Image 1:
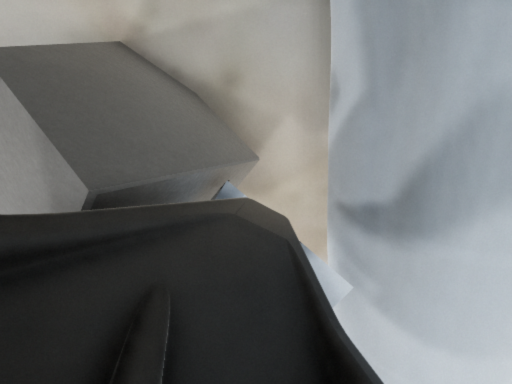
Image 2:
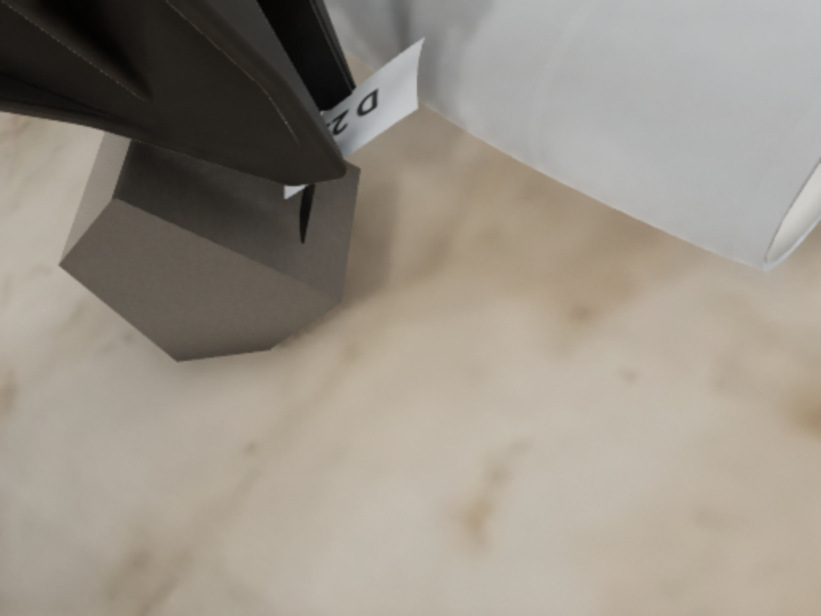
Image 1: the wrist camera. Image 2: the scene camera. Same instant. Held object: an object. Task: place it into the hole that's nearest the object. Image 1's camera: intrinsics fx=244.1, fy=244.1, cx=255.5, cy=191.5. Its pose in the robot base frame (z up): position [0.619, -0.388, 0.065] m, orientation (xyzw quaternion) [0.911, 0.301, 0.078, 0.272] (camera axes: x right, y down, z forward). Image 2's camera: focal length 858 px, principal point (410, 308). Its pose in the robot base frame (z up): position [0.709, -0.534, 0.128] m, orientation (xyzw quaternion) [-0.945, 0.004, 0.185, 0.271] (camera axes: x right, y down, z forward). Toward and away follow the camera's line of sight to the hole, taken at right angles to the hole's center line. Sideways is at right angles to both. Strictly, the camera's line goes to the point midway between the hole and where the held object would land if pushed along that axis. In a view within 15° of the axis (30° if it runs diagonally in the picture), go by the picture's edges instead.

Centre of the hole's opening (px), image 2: (306, 203)

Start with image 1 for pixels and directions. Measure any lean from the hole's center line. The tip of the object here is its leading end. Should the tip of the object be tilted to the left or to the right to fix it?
The tip should be tilted to the right.

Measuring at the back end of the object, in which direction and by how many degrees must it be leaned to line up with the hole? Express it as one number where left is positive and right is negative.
+5°

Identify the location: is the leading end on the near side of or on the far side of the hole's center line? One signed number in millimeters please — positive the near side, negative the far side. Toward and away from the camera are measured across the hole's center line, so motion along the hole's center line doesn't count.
+8

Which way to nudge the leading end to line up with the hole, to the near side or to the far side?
Far side
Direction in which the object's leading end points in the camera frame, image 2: [-0.70, 0.33, 0.64]
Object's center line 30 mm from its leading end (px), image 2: (389, 90)

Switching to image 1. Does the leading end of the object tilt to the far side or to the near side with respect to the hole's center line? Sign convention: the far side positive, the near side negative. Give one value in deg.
-5

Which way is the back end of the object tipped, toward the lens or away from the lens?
Away from the lens
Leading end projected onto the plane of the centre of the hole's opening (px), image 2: (280, 170)
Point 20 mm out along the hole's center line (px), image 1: (257, 258)
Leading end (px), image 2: (286, 164)
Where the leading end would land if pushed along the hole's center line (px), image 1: (200, 199)
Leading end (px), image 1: (207, 206)
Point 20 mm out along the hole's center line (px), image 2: (362, 155)
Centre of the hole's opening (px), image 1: (209, 204)
